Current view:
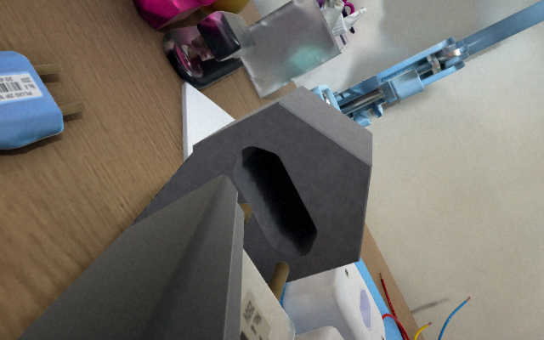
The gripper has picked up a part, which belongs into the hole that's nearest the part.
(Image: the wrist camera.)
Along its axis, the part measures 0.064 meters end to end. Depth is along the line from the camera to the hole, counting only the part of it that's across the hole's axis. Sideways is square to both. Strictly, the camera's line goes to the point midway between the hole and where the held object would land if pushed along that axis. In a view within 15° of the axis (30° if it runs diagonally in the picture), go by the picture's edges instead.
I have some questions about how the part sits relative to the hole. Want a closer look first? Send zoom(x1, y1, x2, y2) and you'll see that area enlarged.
zoom(160, 110, 390, 340)
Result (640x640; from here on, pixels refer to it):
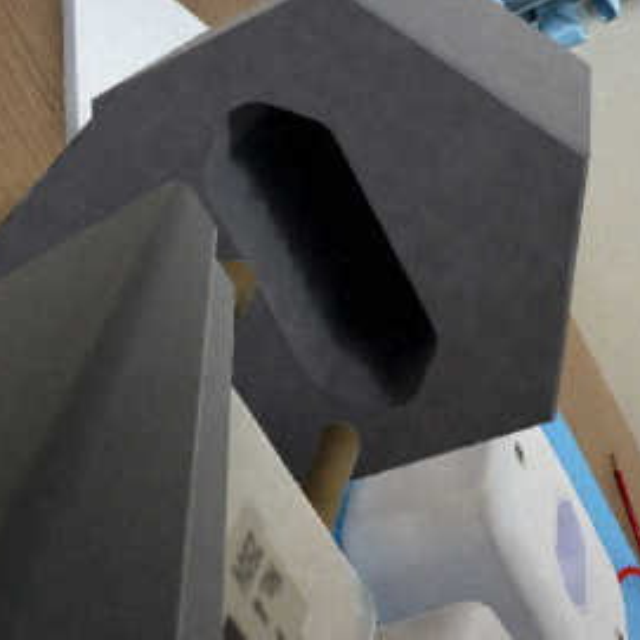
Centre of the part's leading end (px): [293, 352]
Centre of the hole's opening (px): [320, 261]
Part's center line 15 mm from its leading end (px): [244, 458]
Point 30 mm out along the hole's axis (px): [233, 407]
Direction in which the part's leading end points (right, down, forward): [0.25, -0.42, 0.87]
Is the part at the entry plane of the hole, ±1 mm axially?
No
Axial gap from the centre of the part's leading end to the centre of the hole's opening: 18.5 mm
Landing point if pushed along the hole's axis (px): [338, 270]
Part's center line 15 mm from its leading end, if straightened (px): [243, 443]
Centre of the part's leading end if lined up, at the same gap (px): [272, 341]
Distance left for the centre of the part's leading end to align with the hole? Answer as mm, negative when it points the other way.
2.2
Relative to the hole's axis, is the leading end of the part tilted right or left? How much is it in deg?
Left, 3 degrees
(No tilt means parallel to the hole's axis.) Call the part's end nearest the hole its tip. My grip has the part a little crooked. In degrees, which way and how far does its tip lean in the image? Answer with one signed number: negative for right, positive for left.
3°
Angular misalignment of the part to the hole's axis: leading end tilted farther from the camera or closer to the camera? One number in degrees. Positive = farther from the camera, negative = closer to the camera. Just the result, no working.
-5
